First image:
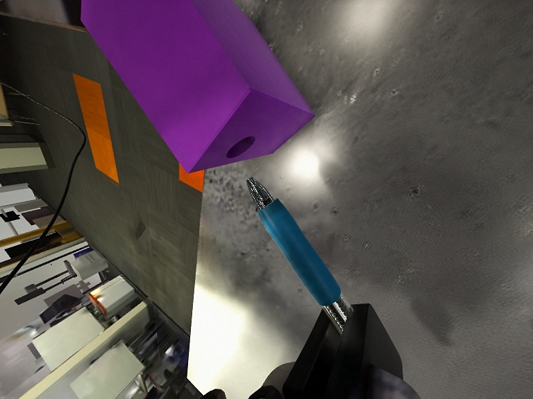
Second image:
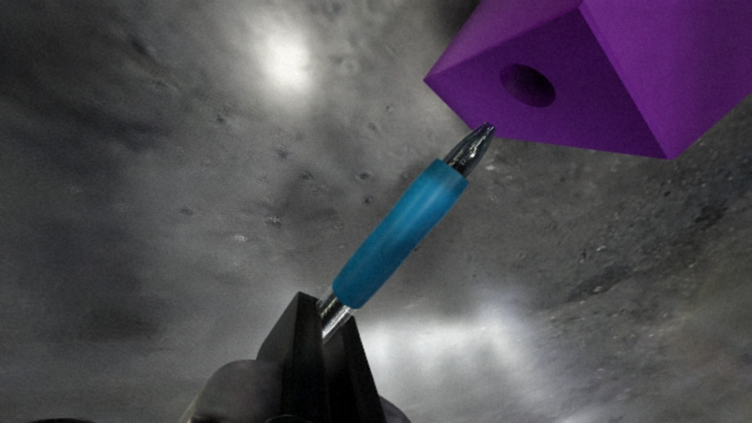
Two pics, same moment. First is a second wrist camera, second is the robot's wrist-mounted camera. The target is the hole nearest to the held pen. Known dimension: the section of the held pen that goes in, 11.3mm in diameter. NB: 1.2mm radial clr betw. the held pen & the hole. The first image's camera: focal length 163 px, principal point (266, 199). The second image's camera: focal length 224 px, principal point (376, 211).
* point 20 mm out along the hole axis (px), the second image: (463, 158)

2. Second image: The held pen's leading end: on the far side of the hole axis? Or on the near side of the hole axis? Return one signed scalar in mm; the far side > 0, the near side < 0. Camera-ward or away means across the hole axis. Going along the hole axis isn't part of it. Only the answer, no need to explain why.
-5

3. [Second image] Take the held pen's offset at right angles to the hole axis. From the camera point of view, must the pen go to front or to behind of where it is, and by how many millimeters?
To behind, 5 mm
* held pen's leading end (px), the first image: (249, 178)
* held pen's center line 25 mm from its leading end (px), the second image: (417, 212)
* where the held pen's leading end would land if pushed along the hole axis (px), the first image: (231, 152)
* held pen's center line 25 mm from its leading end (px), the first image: (285, 232)
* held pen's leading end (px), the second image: (490, 126)

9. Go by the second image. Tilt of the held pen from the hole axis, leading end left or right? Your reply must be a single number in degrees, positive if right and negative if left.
-1
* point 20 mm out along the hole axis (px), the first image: (269, 189)
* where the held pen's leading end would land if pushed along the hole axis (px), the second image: (533, 76)
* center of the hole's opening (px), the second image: (525, 86)

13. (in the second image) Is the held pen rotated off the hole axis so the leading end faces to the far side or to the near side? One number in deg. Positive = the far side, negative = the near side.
0

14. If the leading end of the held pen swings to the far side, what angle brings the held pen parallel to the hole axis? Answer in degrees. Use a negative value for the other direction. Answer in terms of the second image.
0
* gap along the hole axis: 12 mm
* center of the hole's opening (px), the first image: (241, 147)

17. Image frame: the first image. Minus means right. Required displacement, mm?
-4 mm

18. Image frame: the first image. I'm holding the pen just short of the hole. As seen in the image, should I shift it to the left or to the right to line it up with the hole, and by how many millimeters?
To the right, 4 mm
